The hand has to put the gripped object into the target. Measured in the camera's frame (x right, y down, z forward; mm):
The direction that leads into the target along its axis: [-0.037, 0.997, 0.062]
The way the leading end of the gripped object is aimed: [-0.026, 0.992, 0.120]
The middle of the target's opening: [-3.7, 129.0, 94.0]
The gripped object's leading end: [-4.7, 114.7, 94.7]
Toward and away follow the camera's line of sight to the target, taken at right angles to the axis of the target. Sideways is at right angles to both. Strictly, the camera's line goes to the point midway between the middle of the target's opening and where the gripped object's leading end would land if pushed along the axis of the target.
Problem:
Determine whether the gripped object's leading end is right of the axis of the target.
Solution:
No
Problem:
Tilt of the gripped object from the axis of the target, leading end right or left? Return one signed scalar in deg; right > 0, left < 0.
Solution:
1
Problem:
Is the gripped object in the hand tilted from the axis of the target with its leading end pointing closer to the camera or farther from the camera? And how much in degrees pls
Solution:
Farther, 3°
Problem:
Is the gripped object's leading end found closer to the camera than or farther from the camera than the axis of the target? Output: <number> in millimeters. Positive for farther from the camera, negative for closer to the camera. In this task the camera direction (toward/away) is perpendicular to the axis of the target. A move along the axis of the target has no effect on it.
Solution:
2
